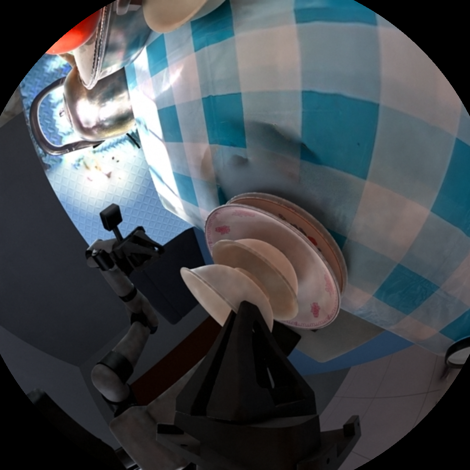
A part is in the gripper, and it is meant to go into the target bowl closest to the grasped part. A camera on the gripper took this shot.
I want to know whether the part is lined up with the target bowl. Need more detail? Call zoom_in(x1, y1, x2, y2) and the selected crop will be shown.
zoom_in(150, 200, 330, 380)
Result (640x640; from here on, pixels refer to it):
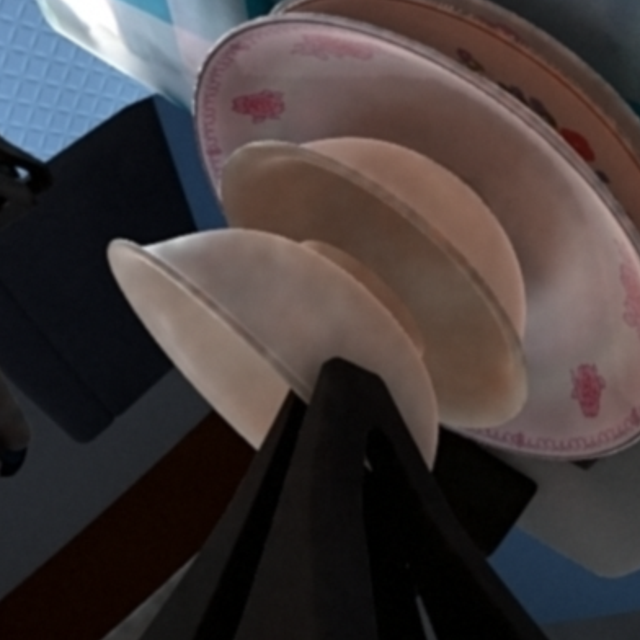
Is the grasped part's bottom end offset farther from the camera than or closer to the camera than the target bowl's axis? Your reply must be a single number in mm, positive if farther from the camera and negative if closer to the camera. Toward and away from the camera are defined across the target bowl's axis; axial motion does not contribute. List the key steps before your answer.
Leading end at [356, 304], target bowl at [358, 301]
Gap along the axis ≈ 2.9 mm
Pushed straight in, it lands at [362, 297]
Its miss has a component of 6.0 px closer to the camera
Scale that way ≈ 1.34 px/mm
Offset = 6.0 / 1.34 = 4.5 mm
=> -4.5
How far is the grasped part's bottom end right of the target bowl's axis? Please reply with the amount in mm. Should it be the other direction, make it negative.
+0.2
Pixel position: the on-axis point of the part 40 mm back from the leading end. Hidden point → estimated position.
[259, 402]
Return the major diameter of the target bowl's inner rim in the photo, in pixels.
359 px
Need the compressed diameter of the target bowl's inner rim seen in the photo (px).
148 px
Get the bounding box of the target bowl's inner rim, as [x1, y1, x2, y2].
[229, 154, 515, 418]
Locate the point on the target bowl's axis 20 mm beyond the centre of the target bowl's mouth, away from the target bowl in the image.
[314, 348]
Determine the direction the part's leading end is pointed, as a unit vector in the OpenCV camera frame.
[0.68, -0.55, 0.49]
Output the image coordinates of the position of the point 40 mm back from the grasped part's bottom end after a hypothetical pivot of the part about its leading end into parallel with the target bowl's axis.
[261, 403]
